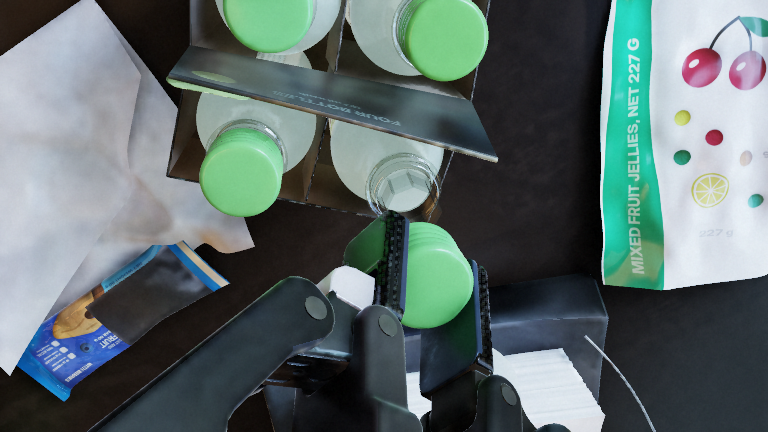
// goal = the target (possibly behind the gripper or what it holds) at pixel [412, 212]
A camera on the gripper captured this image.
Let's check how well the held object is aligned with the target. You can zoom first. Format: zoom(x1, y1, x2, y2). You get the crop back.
zoom(350, 140, 530, 320)
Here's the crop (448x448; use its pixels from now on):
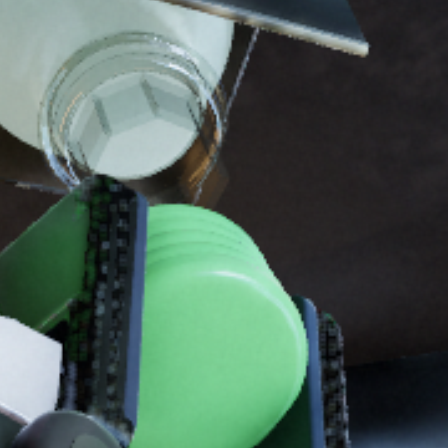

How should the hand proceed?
Swing the held object's rear end 4.3 degrees to the left, pivoting on its leading end. Shift the held object 4.4 mm to the right. Then push it straight on.
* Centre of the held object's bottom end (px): (160, 300)
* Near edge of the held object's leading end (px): (126, 208)
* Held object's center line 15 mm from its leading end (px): (191, 362)
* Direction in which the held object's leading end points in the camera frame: [-0.18, -0.38, 0.91]
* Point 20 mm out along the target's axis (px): (179, 243)
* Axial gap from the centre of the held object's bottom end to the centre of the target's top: 30.7 mm
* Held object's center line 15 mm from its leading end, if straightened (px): (181, 364)
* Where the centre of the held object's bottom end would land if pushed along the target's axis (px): (125, 194)
